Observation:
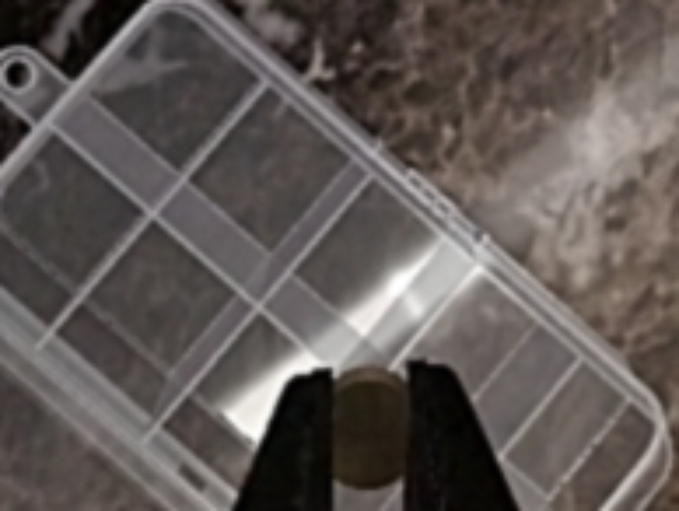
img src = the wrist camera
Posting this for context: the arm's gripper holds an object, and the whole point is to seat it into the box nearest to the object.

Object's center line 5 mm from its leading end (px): (368, 439)
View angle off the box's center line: 26°
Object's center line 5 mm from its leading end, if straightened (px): (368, 440)
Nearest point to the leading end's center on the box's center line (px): (371, 495)
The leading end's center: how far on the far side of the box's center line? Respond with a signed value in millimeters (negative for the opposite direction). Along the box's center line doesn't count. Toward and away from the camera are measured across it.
-9.8
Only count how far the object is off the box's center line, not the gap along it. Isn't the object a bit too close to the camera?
Yes
